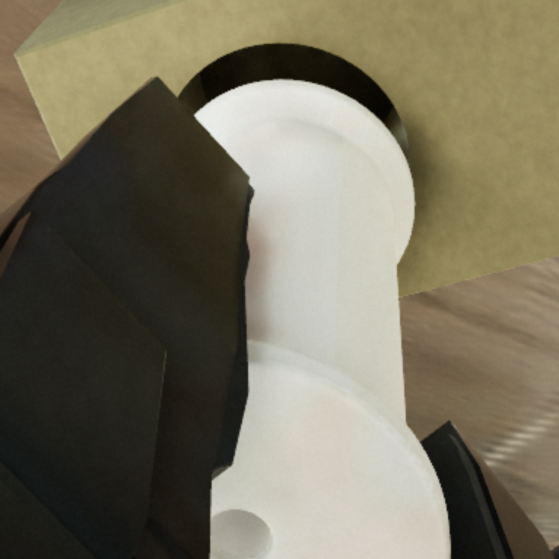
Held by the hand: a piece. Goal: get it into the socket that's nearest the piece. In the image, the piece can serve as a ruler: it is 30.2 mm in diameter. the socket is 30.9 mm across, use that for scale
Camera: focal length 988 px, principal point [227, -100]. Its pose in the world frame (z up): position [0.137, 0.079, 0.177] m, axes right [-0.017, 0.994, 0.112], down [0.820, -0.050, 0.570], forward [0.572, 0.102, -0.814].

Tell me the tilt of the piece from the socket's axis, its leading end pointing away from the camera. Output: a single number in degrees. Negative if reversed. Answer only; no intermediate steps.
-0.1
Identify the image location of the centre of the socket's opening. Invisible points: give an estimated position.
[284, 160]
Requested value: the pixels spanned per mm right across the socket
8.1
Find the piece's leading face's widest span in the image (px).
250 px
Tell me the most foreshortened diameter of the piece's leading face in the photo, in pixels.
223 px
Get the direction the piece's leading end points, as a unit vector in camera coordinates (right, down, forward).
[0.13, -0.22, 0.97]
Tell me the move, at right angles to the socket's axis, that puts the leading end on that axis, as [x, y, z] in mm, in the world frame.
[-2.6, -0.6, -1.2]
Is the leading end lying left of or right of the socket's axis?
Right
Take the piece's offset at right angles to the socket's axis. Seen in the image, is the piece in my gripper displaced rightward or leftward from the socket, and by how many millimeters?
Rightward, 1 mm
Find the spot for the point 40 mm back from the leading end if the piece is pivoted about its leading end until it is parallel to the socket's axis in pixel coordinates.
[253, 439]
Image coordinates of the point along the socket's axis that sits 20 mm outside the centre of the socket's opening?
[270, 250]
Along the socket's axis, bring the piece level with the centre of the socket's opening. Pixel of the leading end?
[289, 181]
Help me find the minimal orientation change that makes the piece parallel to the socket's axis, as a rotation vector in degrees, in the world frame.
[0, 0, 0]
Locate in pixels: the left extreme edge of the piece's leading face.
[166, 173]
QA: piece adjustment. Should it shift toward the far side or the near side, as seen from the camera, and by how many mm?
Near side, 3 mm
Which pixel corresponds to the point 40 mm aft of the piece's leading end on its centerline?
[253, 440]
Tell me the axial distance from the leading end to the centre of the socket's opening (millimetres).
3 mm
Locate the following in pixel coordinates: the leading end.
[287, 194]
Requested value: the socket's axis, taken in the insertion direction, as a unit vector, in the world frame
[0.37, 0.24, -0.90]
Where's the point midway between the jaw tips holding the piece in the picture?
[256, 359]
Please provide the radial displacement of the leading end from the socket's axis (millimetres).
3 mm
